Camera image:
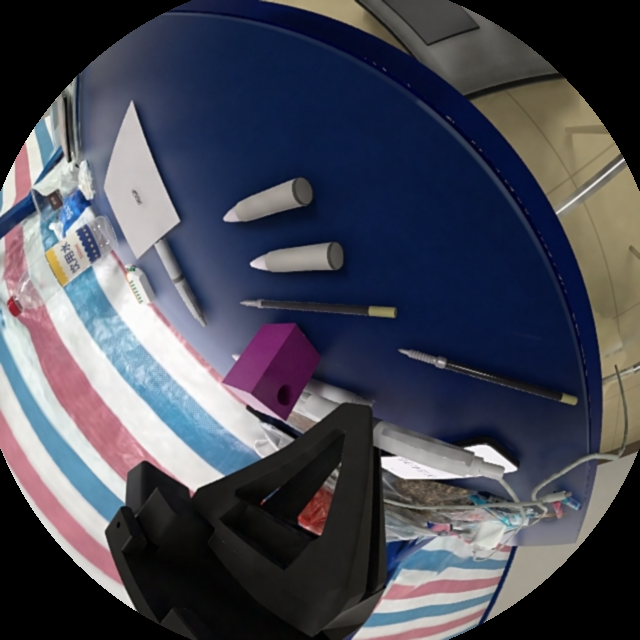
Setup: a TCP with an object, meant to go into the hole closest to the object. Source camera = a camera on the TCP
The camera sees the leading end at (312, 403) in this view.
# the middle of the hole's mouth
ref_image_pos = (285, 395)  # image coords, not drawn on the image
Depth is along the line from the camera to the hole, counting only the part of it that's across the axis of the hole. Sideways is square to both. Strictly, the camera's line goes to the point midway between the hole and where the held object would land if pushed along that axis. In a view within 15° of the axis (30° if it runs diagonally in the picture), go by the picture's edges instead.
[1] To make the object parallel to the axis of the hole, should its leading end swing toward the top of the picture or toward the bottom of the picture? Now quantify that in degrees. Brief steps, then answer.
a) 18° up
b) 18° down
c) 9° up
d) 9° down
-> Leading end at (312, 403)
50 mm back along its center line: (395, 439)
If it were straight, that would be at (402, 422)
The difference has a component of 17.5 px toward the bottom of the picture
At about 2.37 px/mm, that's 17.5 / 2.37 = 7.4 mm
Its rear end leans asin(7.4 / 50) = 9° that way, so its leading end points toward the top of the picture
So: d
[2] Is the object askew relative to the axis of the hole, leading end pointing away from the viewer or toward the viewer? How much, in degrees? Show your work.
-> Leading end at (312, 403)
50 mm back along its center line: (395, 439)
If it were straight, that would be at (402, 422)
The difference has a component of 2.3 px toward the viewer
At about 0.75 px/mm, that's 2.3 / 0.75 = 3.1 mm
Its rear end leans asin(3.1 / 50) = 4° that way, so its leading end points away from the viewer
So: 4° away
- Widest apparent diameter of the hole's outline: 22 px
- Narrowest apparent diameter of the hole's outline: 16 px
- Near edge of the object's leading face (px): (305, 402)
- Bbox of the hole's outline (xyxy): [277, 384, 293, 406]
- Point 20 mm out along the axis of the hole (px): (311, 401)
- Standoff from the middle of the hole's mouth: 19.6 mm
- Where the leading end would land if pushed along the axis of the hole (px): (287, 397)
